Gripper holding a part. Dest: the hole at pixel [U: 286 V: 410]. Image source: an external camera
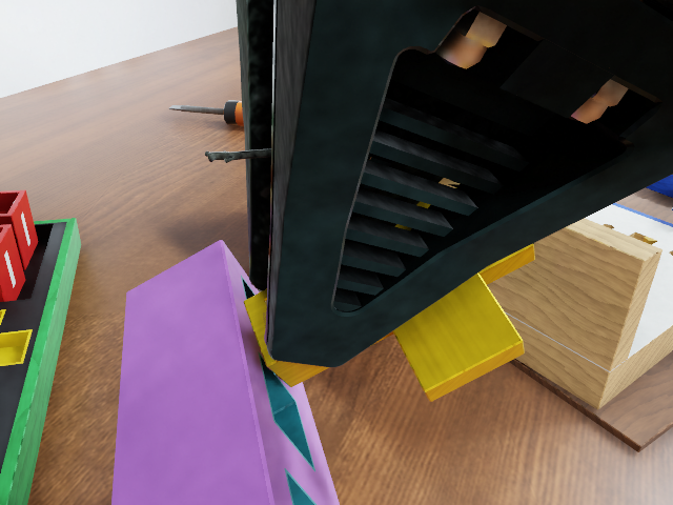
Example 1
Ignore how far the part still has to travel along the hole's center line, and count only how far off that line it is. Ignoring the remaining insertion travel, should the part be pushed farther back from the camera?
Yes.
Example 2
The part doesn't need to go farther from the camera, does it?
Yes, it does.
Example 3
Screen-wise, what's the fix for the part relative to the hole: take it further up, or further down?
Take it further down on the screen.
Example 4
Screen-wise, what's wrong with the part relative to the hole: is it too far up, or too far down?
It's too far up on the screen.
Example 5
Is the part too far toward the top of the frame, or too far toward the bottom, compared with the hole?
Too far toward the top
